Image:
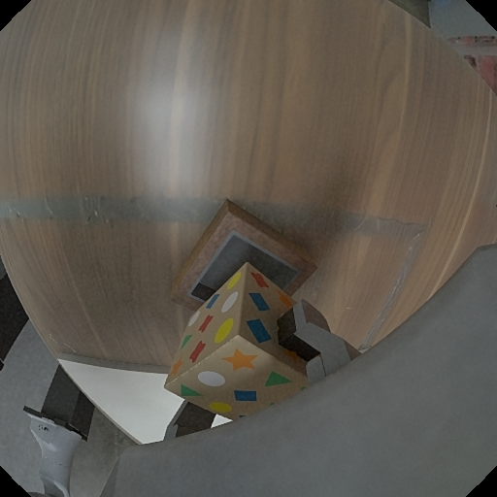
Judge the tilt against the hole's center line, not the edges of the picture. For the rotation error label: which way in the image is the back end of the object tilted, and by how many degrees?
Left, 9.3°
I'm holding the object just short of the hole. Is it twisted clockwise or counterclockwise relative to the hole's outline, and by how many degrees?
Clockwise, 6.0 degrees.
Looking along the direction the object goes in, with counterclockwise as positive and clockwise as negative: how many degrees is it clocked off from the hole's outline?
-6.0°
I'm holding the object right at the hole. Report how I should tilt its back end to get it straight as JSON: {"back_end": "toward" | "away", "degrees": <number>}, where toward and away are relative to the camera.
{"back_end": "away", "degrees": 7.3}
